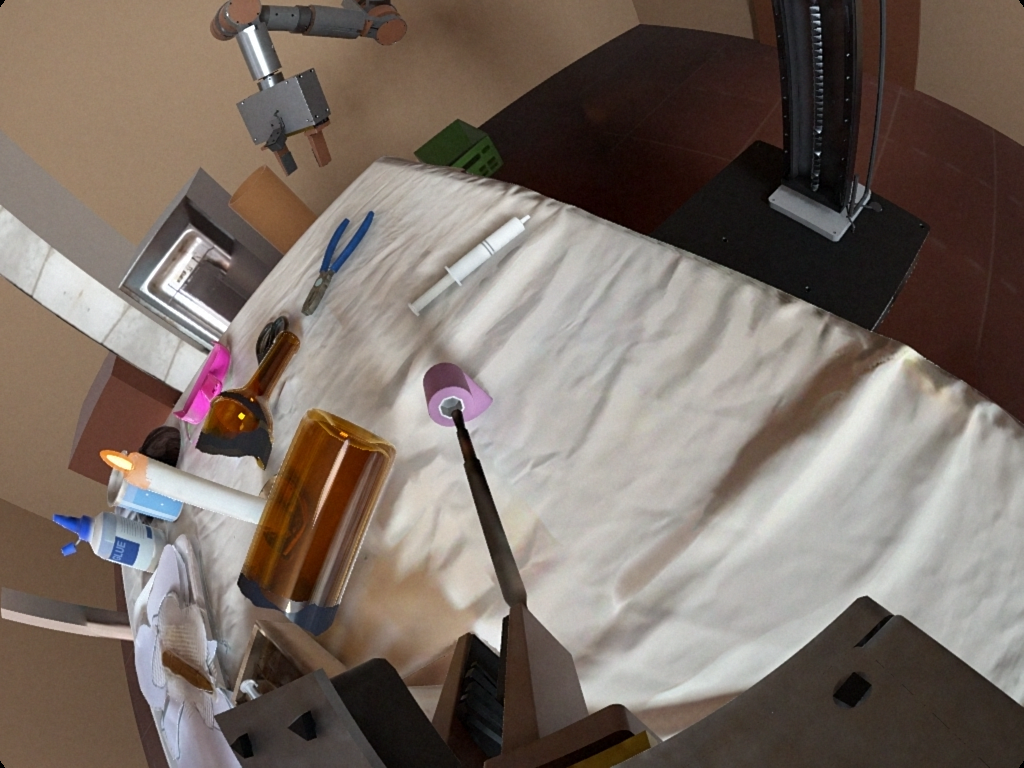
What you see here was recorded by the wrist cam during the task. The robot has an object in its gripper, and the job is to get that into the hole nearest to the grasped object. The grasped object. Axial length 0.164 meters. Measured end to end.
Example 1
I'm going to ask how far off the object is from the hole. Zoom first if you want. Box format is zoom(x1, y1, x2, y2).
zoom(410, 370, 510, 470)
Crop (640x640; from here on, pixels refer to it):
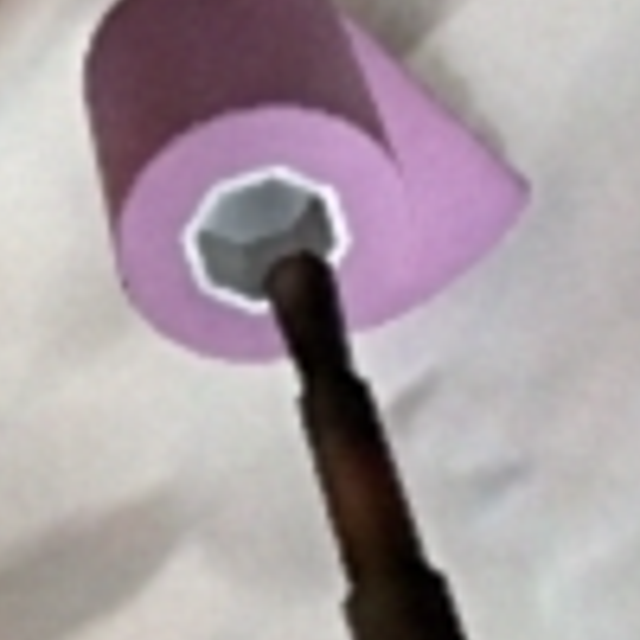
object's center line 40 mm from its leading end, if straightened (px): (384, 552)
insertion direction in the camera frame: [-0.27, -0.48, 0.84]
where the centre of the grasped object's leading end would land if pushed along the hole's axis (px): (291, 255)
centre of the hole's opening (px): (266, 240)

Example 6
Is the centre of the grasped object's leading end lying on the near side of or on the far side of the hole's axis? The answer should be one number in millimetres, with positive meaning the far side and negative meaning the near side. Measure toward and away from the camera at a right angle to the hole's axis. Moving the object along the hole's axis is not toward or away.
2.3
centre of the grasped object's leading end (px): (298, 277)
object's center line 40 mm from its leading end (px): (381, 549)
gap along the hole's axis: 3.7 mm
